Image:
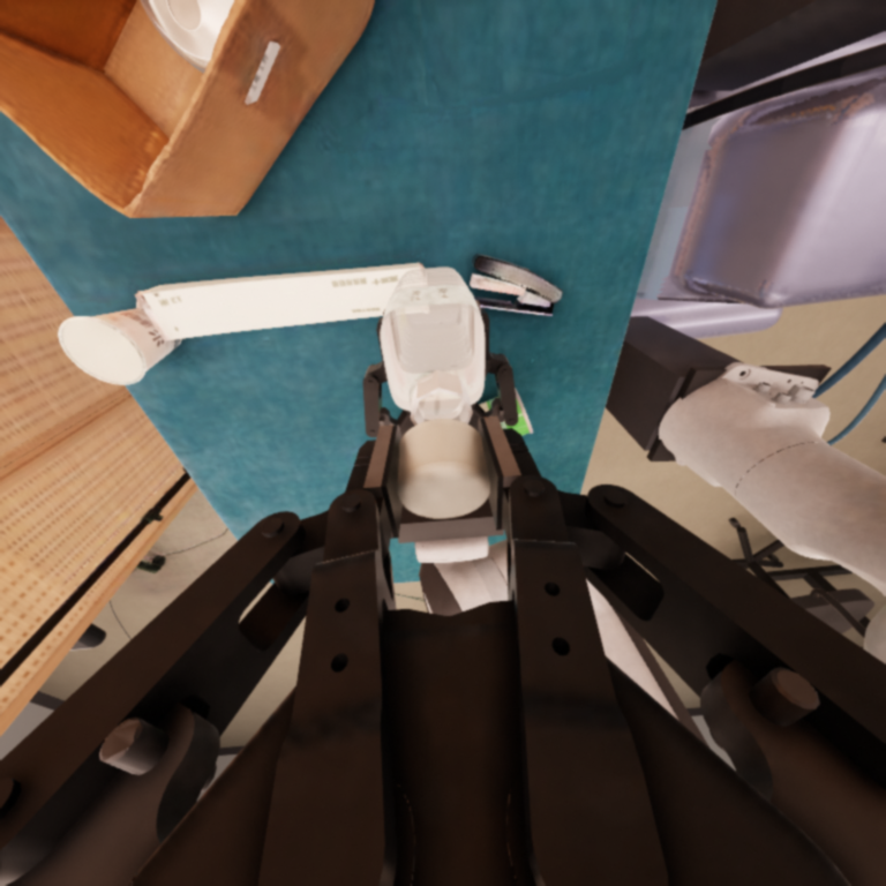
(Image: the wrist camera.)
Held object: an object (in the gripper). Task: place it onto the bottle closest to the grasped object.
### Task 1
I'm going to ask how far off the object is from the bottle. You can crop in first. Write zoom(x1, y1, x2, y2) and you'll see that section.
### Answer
zoom(380, 360, 550, 530)
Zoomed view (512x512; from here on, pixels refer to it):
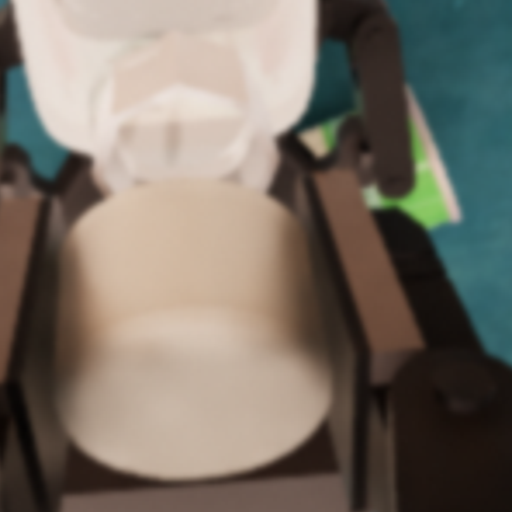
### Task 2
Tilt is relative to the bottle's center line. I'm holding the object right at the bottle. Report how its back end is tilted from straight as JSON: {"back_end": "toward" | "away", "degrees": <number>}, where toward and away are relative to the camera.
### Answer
{"back_end": "away", "degrees": 10}
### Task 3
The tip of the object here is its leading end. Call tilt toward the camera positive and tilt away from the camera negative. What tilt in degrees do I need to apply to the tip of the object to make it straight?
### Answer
-10°
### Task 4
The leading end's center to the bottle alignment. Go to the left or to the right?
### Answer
Right
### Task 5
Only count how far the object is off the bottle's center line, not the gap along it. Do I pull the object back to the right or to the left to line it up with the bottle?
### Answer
right
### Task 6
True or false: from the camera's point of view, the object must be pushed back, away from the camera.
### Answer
False
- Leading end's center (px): (185, 271)
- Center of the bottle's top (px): (185, 170)
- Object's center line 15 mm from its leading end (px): (191, 368)
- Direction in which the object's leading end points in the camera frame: [-0.05, -0.73, 0.69]
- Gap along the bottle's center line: 19.3 mm
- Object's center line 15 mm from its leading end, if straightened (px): (190, 352)
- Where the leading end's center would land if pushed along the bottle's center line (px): (180, 188)
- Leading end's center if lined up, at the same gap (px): (191, 252)
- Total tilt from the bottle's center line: 10°
